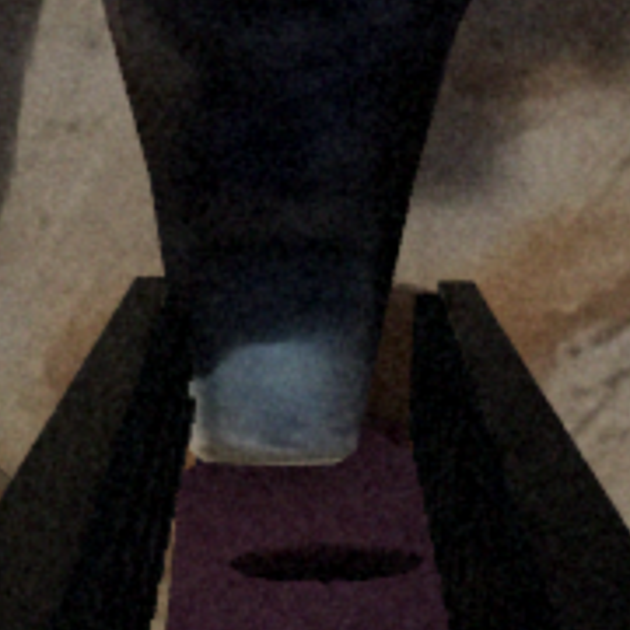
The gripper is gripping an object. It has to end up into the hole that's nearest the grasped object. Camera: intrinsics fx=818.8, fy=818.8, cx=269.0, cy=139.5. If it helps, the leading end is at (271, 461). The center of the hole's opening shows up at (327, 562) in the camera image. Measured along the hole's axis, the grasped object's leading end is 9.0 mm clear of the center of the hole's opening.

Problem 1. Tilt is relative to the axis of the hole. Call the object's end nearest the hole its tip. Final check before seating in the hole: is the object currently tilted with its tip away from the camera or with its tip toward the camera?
It is tilted with its tip 9° away from the camera.
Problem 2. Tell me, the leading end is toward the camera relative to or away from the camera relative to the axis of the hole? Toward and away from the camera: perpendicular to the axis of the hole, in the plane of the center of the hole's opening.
away
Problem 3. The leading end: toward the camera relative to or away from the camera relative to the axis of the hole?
away
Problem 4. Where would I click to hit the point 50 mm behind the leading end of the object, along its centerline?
(287, 324)
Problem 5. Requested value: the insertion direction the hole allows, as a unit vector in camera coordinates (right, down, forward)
[-0.05, 0.75, 0.66]
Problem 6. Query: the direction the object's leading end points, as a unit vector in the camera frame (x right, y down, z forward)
[-0.04, 0.64, 0.77]
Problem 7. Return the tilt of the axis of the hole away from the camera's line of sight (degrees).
22 degrees
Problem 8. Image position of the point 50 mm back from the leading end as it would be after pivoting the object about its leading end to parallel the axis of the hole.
(292, 272)
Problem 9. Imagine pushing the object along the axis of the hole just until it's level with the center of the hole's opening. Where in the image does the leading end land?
(269, 486)
